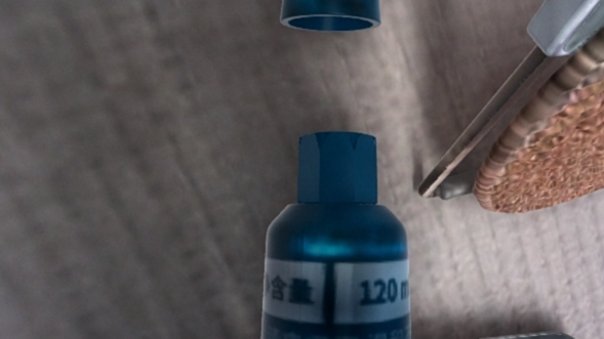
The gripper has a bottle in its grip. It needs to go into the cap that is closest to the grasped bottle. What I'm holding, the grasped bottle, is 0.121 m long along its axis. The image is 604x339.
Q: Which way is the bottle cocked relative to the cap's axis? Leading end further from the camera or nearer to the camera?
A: Further
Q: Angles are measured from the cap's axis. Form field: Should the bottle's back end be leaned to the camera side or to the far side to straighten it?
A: The back end should be leaned 18° to the far side.
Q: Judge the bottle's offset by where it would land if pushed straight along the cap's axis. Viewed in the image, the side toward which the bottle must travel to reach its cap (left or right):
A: Left
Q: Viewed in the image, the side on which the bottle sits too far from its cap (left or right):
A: Right
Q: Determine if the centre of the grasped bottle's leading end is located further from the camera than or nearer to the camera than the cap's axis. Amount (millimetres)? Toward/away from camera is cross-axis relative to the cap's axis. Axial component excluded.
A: 1.1 mm nearer
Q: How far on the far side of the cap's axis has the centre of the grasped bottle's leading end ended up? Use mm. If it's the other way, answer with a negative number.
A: -1.1
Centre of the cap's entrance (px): [330, 24]
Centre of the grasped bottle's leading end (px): [338, 139]
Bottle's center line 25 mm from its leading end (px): [337, 223]
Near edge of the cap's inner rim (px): [330, 16]
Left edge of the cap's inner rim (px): [287, 23]
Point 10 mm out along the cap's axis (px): [329, 57]
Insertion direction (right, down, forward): [0.02, -1.00, -0.06]
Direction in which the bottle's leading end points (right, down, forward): [0.01, -0.97, 0.25]
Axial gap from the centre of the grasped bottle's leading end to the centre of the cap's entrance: 35.5 mm
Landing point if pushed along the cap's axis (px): [340, 23]
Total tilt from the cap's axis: 18°
